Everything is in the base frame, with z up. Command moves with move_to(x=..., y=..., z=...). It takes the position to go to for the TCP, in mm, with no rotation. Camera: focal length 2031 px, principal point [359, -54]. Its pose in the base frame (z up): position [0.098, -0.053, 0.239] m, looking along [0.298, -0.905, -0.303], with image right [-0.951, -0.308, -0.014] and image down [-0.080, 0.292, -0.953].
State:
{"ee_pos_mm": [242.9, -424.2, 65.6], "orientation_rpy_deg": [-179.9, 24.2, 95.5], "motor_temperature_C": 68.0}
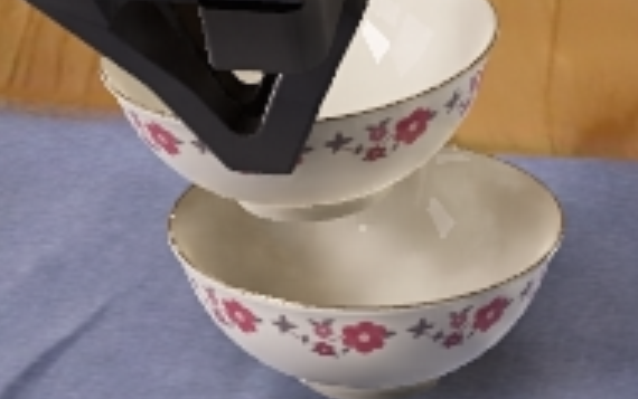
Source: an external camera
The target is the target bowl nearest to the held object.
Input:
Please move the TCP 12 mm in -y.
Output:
move_to(x=242.9, y=-436.2, z=65.6)
